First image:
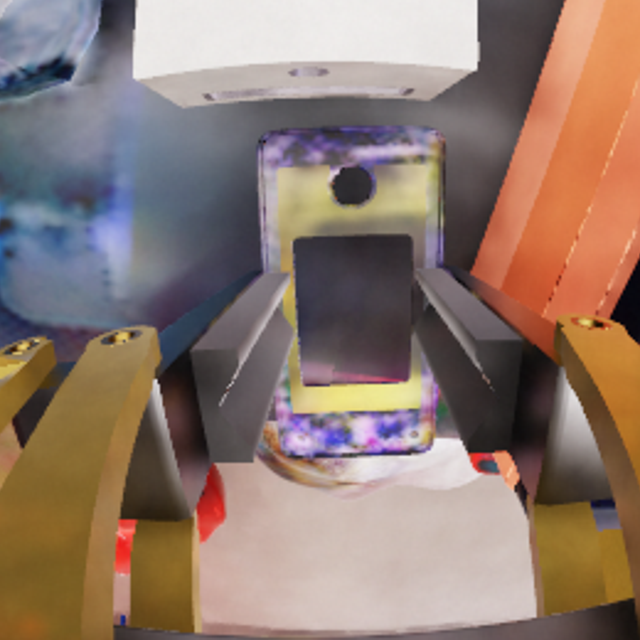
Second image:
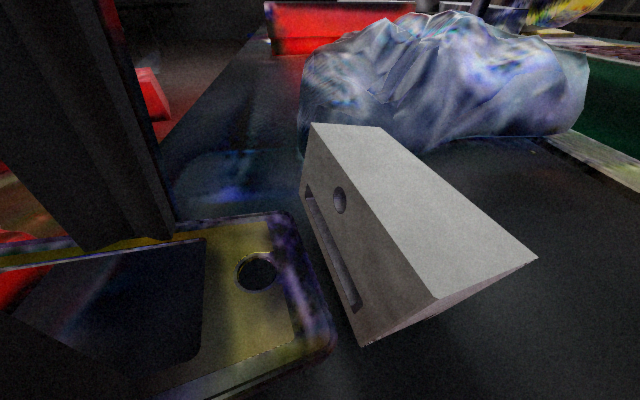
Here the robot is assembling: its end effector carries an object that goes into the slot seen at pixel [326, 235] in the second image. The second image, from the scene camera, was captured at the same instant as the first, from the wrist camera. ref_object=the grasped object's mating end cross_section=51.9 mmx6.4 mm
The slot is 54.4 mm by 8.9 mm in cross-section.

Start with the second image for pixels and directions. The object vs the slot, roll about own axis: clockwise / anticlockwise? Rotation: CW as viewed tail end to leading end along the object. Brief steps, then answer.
Across its leading end, its midline runs from (290, 215) to (339, 345)
Matched to the slot, that would run from (291, 212) to (337, 347)
So it's rolled about 5° anticlockwise
=> Anticlockwise
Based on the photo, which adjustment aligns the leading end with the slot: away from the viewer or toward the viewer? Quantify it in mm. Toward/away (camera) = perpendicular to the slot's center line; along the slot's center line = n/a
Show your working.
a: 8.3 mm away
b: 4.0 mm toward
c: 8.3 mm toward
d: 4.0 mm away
The second image: leading end at (308, 263), slot at (326, 235)
The first image: leading end at (351, 127), slot at (308, 90)
Let g be the gap along the axis, d the offset away from the second image's camera, and s the offset downward in the second image
s ≈ 8.9 mm
In the second image it looks 7.5 mm out along the axis: 0.92 g + 0.39 d - 0.02 s = 7.5
In the first image it looks 11.8 mm across the axis (right is positive): -0.49 d + 0.87 s = 11.8
Solving: g = 11.9 mm, d = -8.3 mm
=> a
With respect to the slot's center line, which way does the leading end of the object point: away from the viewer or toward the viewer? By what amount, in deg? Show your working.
If it were straight, the object would be seen about 73° from end-on
It's seen about 73° from end-on
Its tail end leans 73 - 73 = 0°
=> 0 deg
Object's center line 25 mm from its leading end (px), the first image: (352, 213)
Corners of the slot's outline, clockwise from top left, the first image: (209, 93), (407, 88), (401, 94), (215, 99)
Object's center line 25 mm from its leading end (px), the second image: (229, 283)
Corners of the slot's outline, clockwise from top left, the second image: (308, 186), (360, 297), (351, 307), (305, 199)
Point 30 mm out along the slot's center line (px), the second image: (250, 249)
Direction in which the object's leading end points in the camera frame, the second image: [0.91, -0.10, 0.39]
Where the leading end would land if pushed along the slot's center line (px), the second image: (339, 256)
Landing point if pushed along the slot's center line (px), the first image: (351, 87)
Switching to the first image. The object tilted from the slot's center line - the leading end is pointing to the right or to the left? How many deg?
1 deg left
